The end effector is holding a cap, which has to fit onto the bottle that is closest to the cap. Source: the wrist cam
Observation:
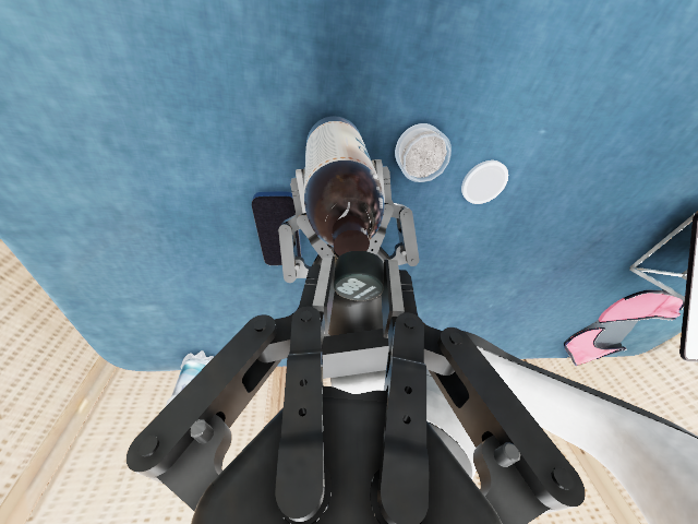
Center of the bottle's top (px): (351, 245)
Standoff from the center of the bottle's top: 25 mm

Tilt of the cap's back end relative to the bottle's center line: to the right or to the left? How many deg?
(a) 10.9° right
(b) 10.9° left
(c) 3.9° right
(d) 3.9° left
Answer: b

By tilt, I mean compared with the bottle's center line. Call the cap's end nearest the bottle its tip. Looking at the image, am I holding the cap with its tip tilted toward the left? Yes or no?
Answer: No
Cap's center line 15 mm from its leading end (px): (358, 287)
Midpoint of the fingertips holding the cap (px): (358, 277)
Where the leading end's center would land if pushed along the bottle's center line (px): (354, 240)
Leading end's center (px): (359, 265)

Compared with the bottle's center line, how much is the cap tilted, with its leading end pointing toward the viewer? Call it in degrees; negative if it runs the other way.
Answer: 10.1

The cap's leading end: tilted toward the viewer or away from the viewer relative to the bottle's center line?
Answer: Toward
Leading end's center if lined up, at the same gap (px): (356, 270)
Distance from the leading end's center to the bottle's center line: 4 mm
